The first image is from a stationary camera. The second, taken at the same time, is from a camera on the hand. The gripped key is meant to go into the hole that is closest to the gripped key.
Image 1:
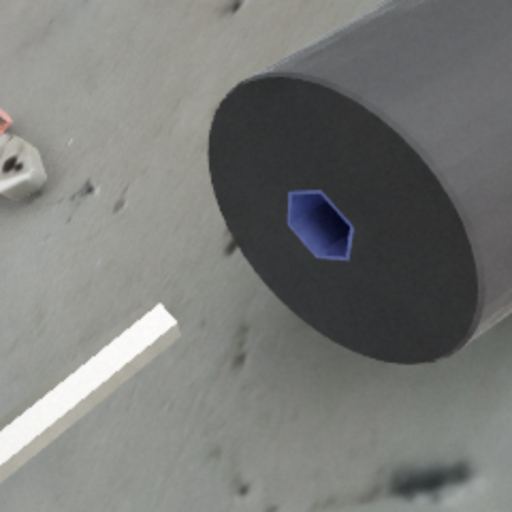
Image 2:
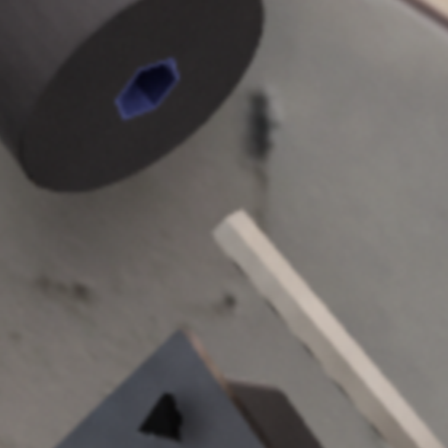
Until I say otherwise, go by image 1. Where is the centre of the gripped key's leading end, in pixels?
(165, 317)
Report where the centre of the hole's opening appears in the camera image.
(318, 225)
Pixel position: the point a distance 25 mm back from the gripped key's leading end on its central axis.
(38, 421)
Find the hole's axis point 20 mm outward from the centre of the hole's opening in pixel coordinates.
(215, 291)
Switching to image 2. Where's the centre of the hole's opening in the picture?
(147, 89)
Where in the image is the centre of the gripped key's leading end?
(226, 223)
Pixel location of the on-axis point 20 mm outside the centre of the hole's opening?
(217, 171)
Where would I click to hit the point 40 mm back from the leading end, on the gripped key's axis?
(388, 412)
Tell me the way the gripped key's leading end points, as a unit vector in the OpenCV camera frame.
[-0.65, -0.76, 0.06]
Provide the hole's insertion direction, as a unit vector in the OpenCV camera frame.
[-0.63, -0.75, 0.22]
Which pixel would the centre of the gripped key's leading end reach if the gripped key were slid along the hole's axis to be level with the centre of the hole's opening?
(134, 113)
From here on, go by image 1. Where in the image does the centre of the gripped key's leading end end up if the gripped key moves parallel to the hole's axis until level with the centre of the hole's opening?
(298, 232)
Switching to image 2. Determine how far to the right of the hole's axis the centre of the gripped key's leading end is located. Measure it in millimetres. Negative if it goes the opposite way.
-4
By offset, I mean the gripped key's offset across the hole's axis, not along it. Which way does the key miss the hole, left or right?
left
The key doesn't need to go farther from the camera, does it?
No, it doesn't.
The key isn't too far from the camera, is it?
Yes, it is.
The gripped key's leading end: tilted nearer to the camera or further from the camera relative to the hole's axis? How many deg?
nearer, 9°
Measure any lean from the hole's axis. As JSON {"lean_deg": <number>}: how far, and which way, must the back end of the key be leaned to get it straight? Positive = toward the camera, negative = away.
{"lean_deg": 9}
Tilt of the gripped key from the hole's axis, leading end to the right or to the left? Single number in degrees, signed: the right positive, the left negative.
-1
